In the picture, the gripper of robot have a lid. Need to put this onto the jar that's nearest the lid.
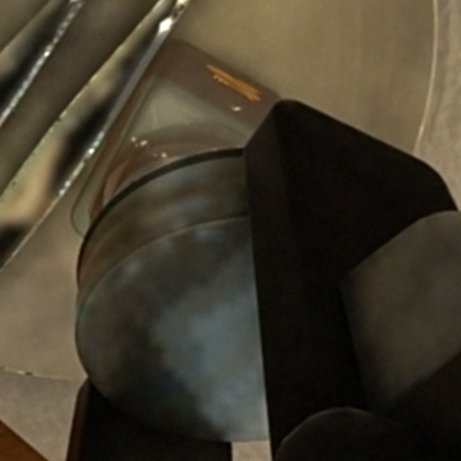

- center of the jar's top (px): (186, 238)
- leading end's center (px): (243, 281)
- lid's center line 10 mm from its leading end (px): (249, 339)
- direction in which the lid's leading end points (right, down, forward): [-0.03, -0.63, 0.78]
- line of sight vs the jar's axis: 22.9°
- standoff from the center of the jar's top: 36 mm
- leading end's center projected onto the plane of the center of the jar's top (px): (238, 194)
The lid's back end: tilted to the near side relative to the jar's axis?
no
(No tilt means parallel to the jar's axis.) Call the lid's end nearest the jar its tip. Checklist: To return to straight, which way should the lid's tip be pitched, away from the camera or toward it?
The tip should be pitched 18.7° away from the camera.
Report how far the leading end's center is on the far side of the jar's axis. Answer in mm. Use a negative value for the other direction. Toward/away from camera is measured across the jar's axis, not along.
-9
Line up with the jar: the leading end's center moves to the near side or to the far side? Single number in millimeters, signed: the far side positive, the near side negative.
9
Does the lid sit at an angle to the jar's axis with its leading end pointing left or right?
left
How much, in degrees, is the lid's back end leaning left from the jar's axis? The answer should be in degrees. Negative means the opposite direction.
-3.5
